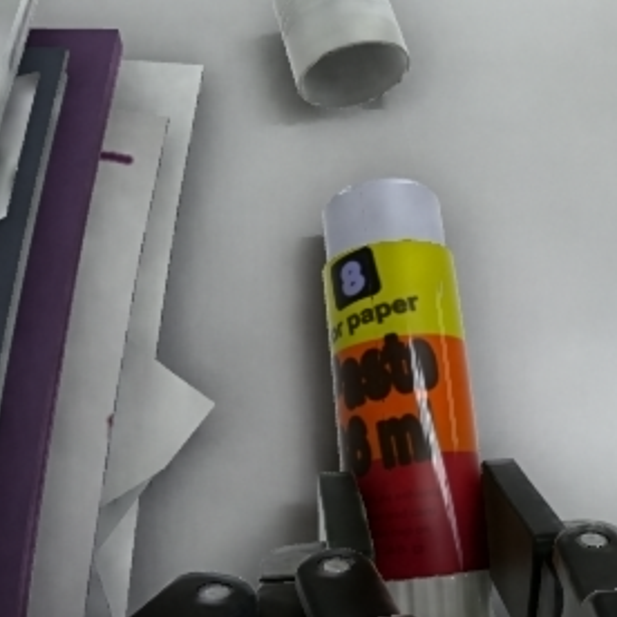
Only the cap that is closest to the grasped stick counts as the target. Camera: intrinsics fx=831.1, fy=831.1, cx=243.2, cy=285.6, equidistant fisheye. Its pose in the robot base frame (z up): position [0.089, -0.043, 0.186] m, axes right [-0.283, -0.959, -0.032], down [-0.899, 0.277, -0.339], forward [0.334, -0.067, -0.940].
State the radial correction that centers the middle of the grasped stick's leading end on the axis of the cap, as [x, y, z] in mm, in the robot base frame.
[-0.3, -3.0, 0.7]
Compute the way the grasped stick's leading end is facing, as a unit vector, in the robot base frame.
[0.97, -0.23, 0.01]
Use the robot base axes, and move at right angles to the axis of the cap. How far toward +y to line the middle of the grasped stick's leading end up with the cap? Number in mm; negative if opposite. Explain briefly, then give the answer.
Move to the right ≈ 3.1 mm, along [-0.08, -0.97, 0.24]
Move further from the camera ≈ 0.1 mm, along [-0.02, -0.24, -0.97]
y: 3.1 × -0.97 + 0.1 × -0.24 = -3.0 mm
Answer: -3.0
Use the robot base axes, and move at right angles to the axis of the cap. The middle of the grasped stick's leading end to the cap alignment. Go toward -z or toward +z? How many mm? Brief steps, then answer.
Move to the right ≈ 3.1 mm, along [-0.08, -0.97, 0.24]
Move further from the camera ≈ 0.1 mm, along [-0.02, -0.24, -0.97]
z: 3.1 × 0.24 + 0.1 × -0.97 = 0.6 mm
Answer: +z, 0.6 mm
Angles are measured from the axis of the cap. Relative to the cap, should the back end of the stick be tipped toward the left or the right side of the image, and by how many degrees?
Toward the right side, 8 degrees
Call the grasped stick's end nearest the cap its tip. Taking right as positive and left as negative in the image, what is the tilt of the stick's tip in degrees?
8°
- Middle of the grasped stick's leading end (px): (379, 200)
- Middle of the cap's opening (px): (354, 76)
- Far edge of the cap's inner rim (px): (362, 102)
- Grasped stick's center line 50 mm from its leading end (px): (405, 415)
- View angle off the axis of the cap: 58°
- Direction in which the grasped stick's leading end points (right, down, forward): [-0.06, -0.94, 0.33]
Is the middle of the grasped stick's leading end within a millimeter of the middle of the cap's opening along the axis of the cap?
No
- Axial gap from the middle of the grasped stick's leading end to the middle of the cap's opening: 34.0 mm
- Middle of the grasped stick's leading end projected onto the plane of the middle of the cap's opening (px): (342, 79)
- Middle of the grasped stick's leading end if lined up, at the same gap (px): (392, 196)
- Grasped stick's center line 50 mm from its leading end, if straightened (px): (437, 410)
